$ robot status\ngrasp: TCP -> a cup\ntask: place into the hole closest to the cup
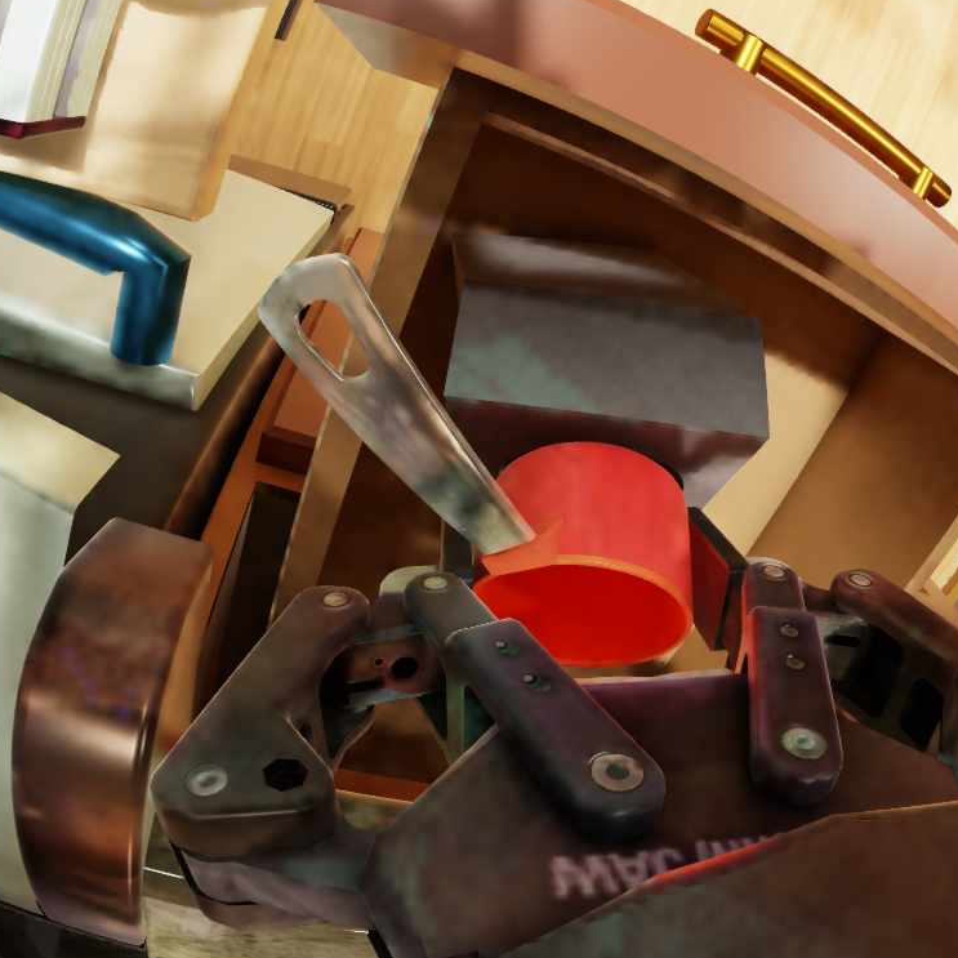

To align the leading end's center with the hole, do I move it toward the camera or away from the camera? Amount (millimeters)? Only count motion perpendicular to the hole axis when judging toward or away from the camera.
Away, 16.7 mm
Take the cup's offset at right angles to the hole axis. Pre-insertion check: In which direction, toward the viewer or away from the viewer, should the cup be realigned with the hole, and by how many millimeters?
Away from the viewer, 16.7 mm
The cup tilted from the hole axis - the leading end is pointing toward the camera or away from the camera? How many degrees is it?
Away, 18°
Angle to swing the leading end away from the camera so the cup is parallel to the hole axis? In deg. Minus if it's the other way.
-18
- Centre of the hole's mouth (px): x=591, y=483
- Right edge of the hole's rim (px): x=682, y=491
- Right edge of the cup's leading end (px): x=680, y=508
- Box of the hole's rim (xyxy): [499, 445, 683, 513]
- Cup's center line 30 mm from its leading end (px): x=579, y=602
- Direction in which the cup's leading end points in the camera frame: [0.17, -0.77, 0.61]
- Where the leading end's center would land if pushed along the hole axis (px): x=591, y=461
